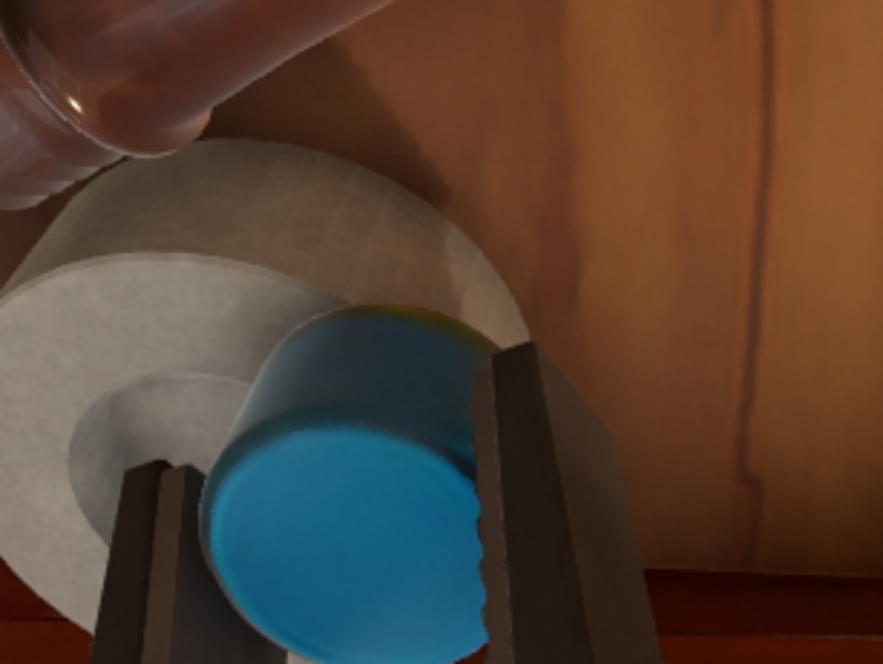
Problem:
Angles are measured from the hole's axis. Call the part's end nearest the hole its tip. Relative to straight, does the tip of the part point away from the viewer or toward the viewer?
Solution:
away

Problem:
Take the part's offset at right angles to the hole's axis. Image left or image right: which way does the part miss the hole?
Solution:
Image right

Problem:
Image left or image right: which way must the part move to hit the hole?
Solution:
Image left

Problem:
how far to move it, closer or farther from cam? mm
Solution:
farther, 23.1 mm

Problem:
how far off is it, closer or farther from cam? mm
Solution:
closer, 23.1 mm
